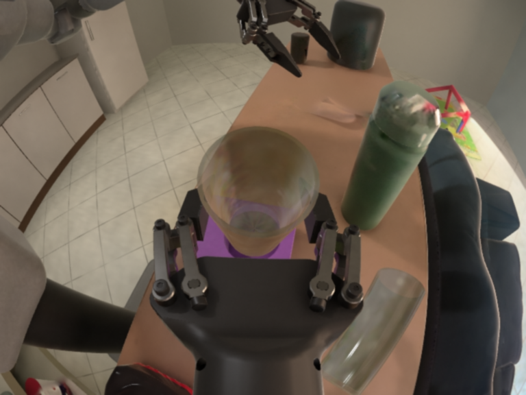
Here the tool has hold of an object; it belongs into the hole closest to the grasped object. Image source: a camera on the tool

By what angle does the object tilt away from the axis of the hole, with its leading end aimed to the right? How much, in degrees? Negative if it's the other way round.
-3
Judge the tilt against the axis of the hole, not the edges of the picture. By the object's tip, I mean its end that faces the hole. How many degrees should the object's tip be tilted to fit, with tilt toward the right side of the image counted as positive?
3°
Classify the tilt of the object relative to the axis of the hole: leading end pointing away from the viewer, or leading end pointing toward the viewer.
Away
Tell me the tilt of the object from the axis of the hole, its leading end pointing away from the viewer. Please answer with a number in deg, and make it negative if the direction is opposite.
14
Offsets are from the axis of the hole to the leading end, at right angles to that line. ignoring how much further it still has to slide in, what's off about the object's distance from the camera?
it's too far
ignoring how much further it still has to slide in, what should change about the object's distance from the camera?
make it closer
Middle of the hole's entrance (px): (252, 235)
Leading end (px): (254, 229)
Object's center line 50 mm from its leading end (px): (255, 217)
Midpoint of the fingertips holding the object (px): (257, 177)
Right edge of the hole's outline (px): (280, 231)
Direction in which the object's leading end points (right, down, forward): [-0.05, 0.36, 0.93]
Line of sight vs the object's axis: 13°
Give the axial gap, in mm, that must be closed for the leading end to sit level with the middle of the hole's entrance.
Hard to tell from this far: roughly 3 to 31 mm. A closer look would settle it.
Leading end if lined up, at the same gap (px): (251, 231)
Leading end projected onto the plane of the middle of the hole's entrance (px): (255, 233)
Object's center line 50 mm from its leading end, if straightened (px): (251, 205)
